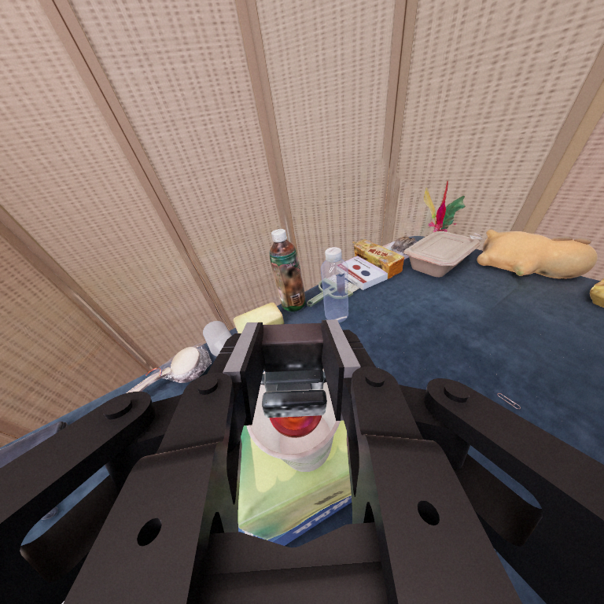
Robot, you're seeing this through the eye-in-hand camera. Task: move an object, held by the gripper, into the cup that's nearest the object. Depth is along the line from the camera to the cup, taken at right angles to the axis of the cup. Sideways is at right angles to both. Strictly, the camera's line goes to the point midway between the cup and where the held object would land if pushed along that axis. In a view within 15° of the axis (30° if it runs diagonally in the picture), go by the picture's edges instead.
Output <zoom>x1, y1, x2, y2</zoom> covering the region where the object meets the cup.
<zoom>140, 294, 450, 604</zoom>
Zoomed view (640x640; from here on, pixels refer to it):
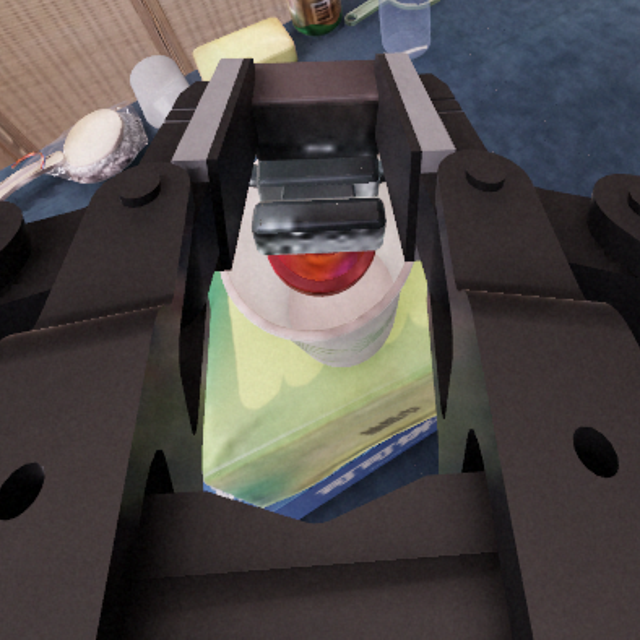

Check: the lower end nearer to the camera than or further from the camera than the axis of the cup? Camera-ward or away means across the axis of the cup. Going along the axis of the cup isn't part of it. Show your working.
Lower end at [321, 235], cup at [316, 218]
Gap along the axis ≈ 9.4 mm
Pushed straight in, it lands at [325, 247]
Its miss has a component of 30.5 px nearer to the camera
Scale that way ≈ 2.77 px/mm
Offset = 30.5 / 2.77 = 11.0 mm
Answer: Nearer

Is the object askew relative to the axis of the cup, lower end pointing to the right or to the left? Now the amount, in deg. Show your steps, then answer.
Lower end at [321, 235]
50 mm back along its center line: [318, 151]
If it were straight, that would be at [290, 151]
The difference has a component of 25.5 px to the right
At about 3.91 px/mm, that's 25.5 / 3.91 = 6.5 mm
Its upper end leans asin(6.5 / 50) = 7° that way, so its lower end points to the left
Answer: Left, 7°

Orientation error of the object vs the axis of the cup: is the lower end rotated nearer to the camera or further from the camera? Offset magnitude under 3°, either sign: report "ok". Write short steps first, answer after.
Lower end at [321, 235]
50 mm back along its center line: [318, 151]
If it were straight, that would be at [290, 151]
The difference has a component of 10.2 px nearer to the camera
At about 3.25 px/mm, that's 10.2 / 3.25 = 3.1 mm
Its upper end leans asin(3.1 / 50) = 4° that way, so its lower end points further from the camera
Answer: Further
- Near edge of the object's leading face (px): [342, 294]
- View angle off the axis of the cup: 27°
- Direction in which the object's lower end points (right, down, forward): [0.00, 0.76, 0.64]
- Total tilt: 8°
